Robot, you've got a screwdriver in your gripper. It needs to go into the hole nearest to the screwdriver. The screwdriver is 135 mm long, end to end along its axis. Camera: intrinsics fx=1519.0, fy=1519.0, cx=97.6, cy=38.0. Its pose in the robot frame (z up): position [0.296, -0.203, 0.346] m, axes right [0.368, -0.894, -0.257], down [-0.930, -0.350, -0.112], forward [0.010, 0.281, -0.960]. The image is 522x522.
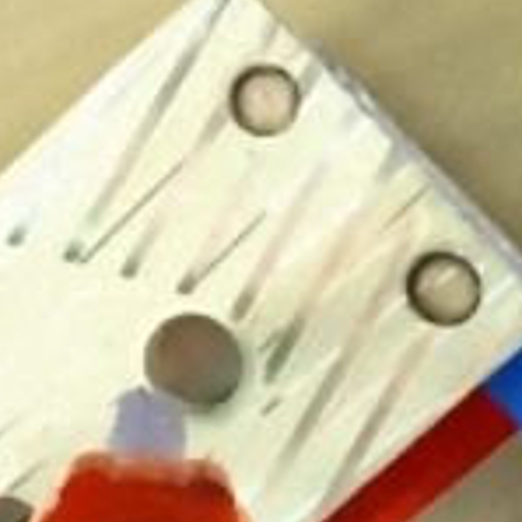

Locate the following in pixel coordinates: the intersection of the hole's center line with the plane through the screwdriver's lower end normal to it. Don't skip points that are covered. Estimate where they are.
(150, 382)
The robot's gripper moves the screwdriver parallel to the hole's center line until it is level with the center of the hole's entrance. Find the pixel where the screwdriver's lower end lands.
(188, 380)
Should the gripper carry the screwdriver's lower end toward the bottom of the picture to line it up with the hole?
no
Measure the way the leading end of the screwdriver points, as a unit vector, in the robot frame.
[0.07, 0.26, -0.96]
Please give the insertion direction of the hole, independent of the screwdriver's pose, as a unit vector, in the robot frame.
[0.00, 0.00, -1.00]
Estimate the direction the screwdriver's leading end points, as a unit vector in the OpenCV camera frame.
[0.04, -0.05, 1.00]
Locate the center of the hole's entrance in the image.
(191, 363)
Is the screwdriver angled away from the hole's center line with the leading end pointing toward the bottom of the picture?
no
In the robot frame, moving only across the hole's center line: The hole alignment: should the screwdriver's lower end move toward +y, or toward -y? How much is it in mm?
+y, 0.5 mm
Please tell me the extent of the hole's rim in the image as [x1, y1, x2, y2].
[143, 313, 240, 413]
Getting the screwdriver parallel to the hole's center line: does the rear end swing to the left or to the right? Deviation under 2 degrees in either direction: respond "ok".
left
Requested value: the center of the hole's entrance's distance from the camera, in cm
23.1 cm
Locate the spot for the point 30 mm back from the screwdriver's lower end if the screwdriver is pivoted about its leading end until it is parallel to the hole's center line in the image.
(86, 433)
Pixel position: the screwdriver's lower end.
(146, 402)
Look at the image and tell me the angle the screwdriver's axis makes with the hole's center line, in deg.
15.9 degrees
